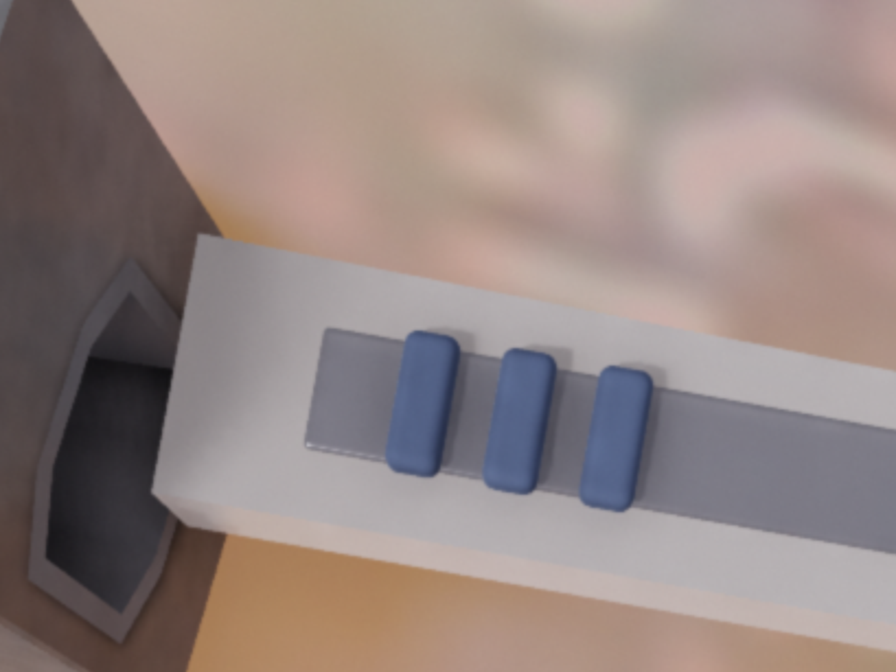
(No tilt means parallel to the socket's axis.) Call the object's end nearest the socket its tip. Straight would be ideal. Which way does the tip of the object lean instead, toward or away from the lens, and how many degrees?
Toward the lens, 12°

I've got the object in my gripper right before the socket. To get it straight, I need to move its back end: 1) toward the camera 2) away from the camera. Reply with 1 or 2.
1

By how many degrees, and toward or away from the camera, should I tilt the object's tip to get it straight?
12 degrees, away from the camera.

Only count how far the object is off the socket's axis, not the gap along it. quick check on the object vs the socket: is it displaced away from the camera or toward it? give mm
away from the camera, 1.8 mm

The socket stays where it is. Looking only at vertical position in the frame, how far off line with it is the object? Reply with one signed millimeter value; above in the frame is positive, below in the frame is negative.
+6.0 mm
